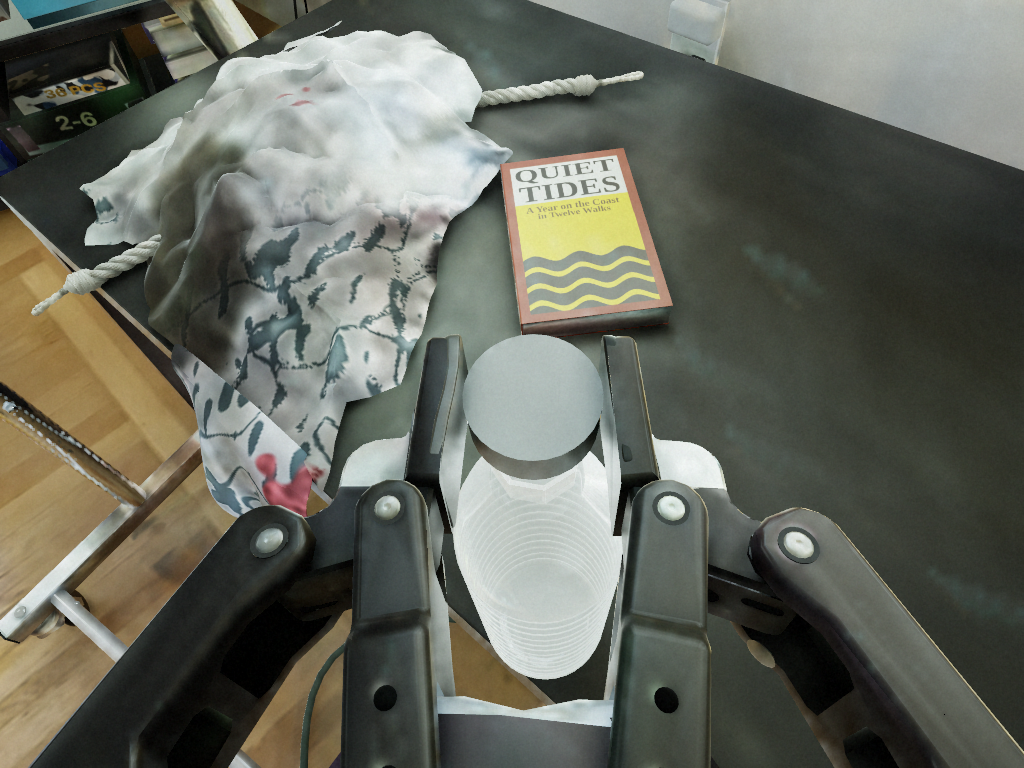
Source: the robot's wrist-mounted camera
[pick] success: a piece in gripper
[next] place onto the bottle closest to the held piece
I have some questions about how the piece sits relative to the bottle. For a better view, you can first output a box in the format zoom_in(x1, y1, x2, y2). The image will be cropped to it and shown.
zoom_in(400, 330, 660, 590)
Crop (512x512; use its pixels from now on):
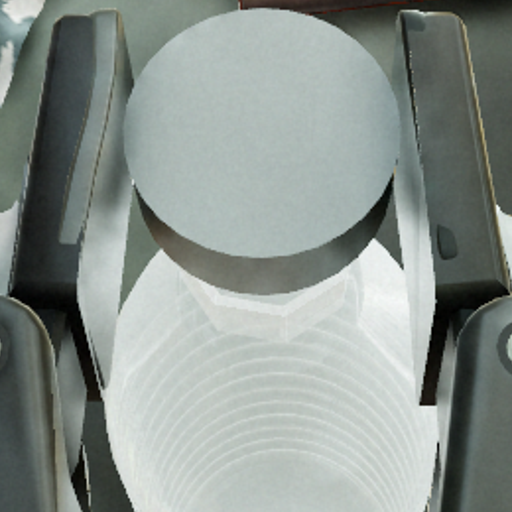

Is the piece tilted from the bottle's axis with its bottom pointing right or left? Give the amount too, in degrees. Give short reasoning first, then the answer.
Bottom at (263, 172)
10 mm back along its center line: (261, 134)
If it were straight, that would be at (260, 125)
The difference has a component of 0.1 px right
At about 9.24 px/mm, that's 0.1 / 9.24 = 0.0 mm
Its back end leans asin(0.0 / 10) = 0° that way
So: 0°

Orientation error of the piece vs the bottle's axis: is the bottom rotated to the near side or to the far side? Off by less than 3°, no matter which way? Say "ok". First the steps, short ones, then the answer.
Bottom at (263, 172)
10 mm back along its center line: (261, 134)
If it were straight, that would be at (260, 125)
The difference has a component of 8.8 px to the near side
At about 7.77 px/mm, that's 8.8 / 7.77 = 1.1 mm
Its back end leans asin(1.1 / 10) = 6° that way, so its bottom points to the far side
So: Far side

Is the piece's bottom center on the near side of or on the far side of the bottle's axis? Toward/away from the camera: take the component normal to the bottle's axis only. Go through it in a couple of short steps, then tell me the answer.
Bottom at (263, 172), bottle at (266, 233)
Gap along the axis ≈ 25.7 mm
Pushed straight on, it lands at (268, 270)
Its miss has a component of 37.5 px to the near side
Scale that way ≈ 6.68 px/mm
Offset = 37.5 / 6.68 = 5.6 mm
So: Near side
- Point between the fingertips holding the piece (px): (263, 65)
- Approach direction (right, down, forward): [0.06, 0.56, 0.83]
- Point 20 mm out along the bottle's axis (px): (262, 156)
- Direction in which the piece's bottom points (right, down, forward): [0.05, 0.46, 0.89]
